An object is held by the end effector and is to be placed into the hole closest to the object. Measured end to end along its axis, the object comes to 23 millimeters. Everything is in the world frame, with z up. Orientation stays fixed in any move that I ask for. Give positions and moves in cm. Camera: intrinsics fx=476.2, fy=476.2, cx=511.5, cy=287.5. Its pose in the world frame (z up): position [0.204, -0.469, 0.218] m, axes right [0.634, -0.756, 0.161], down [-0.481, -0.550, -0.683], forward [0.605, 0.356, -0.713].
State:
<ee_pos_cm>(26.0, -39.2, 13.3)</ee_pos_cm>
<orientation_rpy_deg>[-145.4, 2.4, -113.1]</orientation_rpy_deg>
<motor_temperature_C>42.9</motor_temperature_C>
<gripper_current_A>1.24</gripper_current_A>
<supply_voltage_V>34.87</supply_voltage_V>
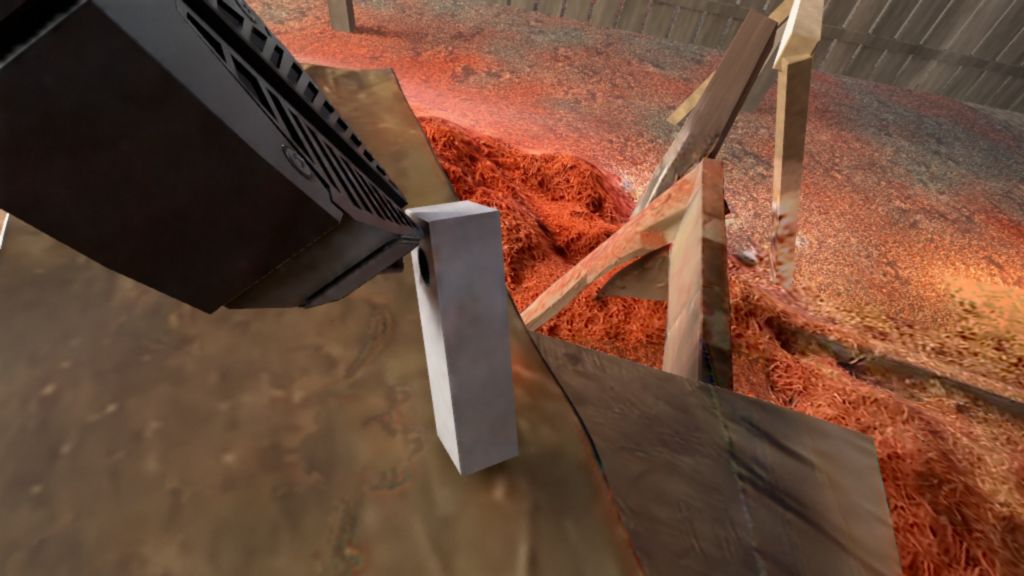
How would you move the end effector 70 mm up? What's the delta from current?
(0.0, 0.0, 7.0)
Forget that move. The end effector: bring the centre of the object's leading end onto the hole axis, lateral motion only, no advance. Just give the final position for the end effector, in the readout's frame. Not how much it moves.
(25.7, -39.8, 13.7)
